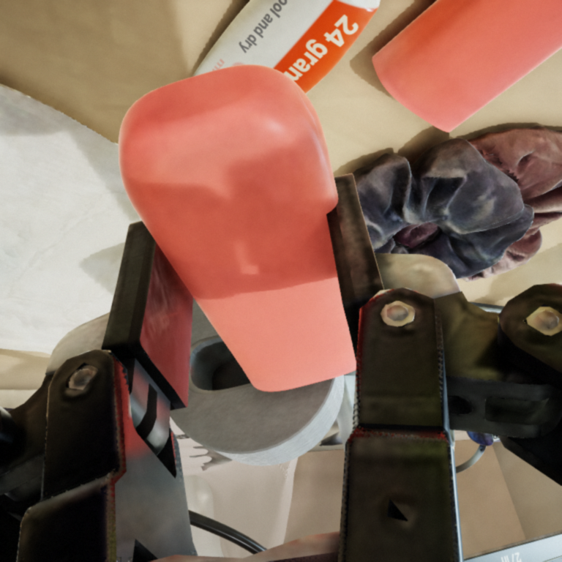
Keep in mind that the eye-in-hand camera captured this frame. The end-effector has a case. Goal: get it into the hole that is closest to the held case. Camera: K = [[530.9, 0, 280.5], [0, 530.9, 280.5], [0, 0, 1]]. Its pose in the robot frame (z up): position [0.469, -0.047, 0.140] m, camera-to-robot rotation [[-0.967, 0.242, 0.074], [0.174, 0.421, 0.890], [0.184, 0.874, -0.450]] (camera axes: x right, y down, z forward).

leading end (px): [310, 355]
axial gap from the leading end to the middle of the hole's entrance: 20.4 mm
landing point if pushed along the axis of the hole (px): [317, 372]
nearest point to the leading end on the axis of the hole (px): [230, 339]

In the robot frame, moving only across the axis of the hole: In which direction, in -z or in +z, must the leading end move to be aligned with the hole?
-z

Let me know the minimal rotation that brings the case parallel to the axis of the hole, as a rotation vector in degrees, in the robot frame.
[-5, 0, -2]

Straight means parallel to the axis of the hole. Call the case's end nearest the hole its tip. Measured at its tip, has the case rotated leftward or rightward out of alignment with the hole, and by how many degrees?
Rightward, 2°

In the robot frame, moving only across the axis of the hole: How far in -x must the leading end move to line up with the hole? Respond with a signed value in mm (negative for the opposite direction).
-25.1

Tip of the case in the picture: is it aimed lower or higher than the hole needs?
lower

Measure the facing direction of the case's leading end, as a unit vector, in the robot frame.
[-0.03, 1.00, 0.09]

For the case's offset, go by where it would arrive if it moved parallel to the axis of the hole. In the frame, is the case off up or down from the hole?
down

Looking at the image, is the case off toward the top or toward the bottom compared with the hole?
It's off toward the bottom of the image.
